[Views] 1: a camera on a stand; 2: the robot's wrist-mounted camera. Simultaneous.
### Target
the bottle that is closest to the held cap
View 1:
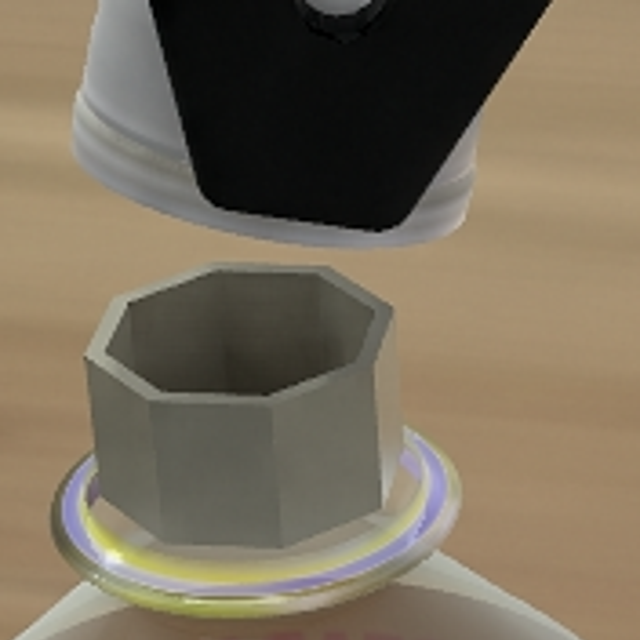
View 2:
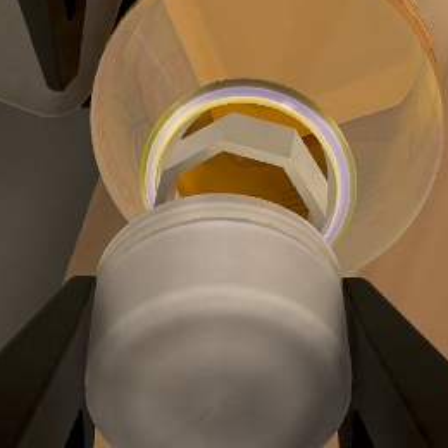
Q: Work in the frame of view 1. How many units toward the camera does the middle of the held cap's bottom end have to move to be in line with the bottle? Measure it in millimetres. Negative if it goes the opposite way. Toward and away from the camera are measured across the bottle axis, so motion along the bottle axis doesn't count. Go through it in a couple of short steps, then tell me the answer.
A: View 1: leading end at (269, 176), bottle at (240, 331)
View 2: leading end at (218, 295), bottle at (235, 226)
Let g be the gap along the axis, d the offset away from view 1's camera, and s the offset to the right in view 1
s ≈ 3.1 mm
In view 1 it looks 11.3 mm out along the axis: 0.88 g + 0.47 d = 11.3
In view 2 it looks 0.3 mm across the axis (right is positive): 0.97 d + 0.26 s = 0.3
Solving: g = 13.1 mm, d = -0.5 mm
Final answer: -0.5

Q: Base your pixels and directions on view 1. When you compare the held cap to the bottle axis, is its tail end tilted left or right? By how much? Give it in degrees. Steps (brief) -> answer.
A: Leading end at (269, 176)
10 mm back along its center line: (292, 47)
If it were straight, that would be at (259, 52)
The difference has a component of 33.2 px right
At about 13.64 px/mm, that's 33.2 / 13.64 = 2.4 mm
Its tail end leans asin(2.4 / 10) = 14° that way, so its leading end points left
Final answer: 14° right

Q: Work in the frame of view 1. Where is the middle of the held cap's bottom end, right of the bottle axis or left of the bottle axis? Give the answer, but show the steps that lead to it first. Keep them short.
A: Leading end at (269, 176), bottle at (240, 331)
Gap along the axis ≈ 13.1 mm
Pushed straight on, it lands at (282, 331)
Its miss has a component of 41.4 px right
Scale that way ≈ 13.14 px/mm
Offset = 41.4 / 13.14 = 3.2 mm
Final answer: Right

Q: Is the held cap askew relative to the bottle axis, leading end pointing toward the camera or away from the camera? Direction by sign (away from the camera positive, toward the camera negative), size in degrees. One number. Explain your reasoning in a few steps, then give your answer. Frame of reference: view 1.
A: If it were straight, the held cap would be seen about 64° from end-on
It's seen about 72° from end-on
Its tail end leans 72 - 64 = 8° away from the camera, so its leading end points toward the camera
Final answer: -8
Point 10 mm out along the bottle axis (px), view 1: (230, 213)
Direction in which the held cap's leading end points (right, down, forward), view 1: [-0.19, 0.89, 0.41]
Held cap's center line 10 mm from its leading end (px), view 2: (218, 357)
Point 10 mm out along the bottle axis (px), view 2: (225, 259)
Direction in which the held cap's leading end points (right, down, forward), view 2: [-0.02, -0.45, 0.89]
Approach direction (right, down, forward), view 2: [0.11, -0.21, 0.97]
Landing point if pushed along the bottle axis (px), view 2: (231, 248)
